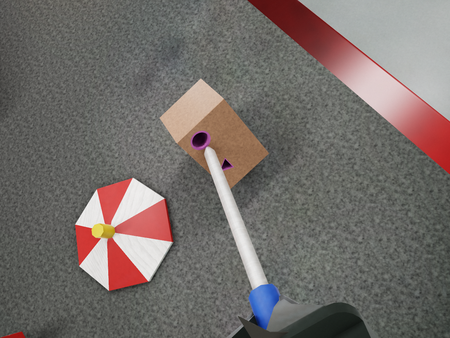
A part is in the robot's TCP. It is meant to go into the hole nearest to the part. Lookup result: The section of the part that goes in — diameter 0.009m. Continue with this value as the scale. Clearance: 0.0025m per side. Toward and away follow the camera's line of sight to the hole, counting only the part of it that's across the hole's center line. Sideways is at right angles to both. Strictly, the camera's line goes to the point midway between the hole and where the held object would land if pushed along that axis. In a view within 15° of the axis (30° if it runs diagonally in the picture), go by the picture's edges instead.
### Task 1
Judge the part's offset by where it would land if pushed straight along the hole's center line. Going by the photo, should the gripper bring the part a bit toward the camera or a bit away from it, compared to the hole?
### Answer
A bit toward the camera, 9 mm.
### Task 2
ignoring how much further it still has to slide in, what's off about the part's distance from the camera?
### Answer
it's too far
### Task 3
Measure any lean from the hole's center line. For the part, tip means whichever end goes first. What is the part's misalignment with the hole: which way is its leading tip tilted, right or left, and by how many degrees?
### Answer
Right, 11 degrees
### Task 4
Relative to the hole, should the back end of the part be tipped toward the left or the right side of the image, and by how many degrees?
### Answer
Toward the right side, 11 degrees
